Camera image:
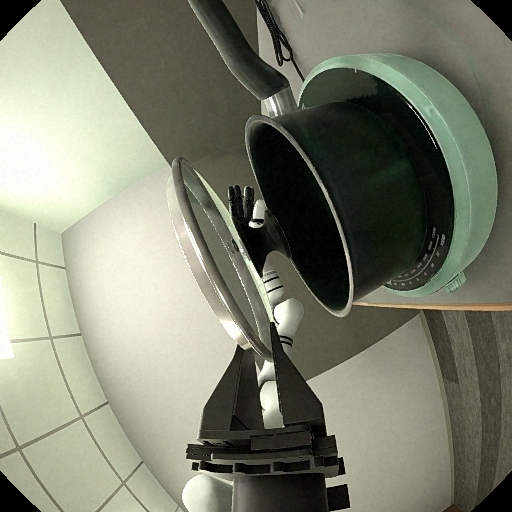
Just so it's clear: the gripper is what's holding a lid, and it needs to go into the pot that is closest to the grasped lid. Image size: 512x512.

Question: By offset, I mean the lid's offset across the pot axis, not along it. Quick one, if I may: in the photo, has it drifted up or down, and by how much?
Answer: Down, 5.8 mm
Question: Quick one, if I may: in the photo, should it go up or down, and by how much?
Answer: Up, 5.8 mm
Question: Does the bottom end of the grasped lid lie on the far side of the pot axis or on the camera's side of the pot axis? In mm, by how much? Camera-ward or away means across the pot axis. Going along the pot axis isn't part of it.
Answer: Hard to tell from this view: somewhere between 6.0 mm to the camera's side and 10.0 mm to the far side. I'd look again from closer, or from another side.
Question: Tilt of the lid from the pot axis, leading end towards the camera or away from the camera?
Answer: Towards
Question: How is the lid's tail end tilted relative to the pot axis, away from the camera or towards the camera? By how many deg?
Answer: 3.1° away
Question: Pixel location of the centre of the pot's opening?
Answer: [291, 220]
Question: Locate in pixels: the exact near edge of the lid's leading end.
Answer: [285, 231]
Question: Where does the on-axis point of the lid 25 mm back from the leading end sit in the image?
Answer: [256, 244]
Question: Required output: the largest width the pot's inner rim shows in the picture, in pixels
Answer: 206
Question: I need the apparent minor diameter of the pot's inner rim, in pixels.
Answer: 56
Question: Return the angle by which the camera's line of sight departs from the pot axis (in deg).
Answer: 76.4
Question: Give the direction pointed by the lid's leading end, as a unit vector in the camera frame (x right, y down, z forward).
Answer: [0.90, -0.43, -0.02]
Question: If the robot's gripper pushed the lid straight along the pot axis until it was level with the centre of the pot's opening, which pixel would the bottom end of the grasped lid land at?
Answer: [293, 226]
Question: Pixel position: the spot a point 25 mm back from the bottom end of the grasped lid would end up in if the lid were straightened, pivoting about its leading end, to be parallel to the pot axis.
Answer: [256, 243]
